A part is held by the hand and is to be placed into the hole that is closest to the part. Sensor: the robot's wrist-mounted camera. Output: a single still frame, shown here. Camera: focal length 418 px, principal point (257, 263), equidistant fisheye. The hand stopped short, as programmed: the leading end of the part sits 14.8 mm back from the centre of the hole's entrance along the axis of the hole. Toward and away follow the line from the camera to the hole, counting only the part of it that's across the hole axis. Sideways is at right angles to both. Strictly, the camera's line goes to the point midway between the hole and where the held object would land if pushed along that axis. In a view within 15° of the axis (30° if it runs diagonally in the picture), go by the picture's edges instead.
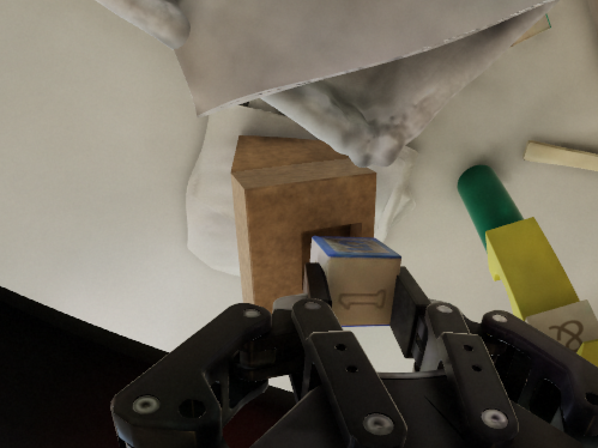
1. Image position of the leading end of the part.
(341, 268)
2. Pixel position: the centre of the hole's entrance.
(332, 256)
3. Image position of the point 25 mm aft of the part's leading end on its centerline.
(358, 288)
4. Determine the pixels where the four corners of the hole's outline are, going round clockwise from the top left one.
(301, 232), (362, 222), (359, 278), (302, 290)
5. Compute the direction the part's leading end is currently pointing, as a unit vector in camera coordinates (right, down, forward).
[-0.09, -0.30, 0.95]
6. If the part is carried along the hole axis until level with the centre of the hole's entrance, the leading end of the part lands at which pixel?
(328, 254)
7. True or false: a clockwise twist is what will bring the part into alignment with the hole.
False
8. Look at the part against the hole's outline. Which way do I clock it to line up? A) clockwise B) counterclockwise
B
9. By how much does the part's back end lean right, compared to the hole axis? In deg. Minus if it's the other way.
-1
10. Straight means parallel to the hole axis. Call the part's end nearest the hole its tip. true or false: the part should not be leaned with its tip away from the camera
true
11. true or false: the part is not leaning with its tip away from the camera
false
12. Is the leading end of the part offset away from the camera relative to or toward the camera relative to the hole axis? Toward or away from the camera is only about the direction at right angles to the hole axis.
toward
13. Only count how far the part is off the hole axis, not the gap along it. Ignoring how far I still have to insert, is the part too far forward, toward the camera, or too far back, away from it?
It's too far forward.
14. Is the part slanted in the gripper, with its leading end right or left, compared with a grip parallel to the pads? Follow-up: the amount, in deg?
left, 8°
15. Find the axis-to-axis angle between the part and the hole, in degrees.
14°
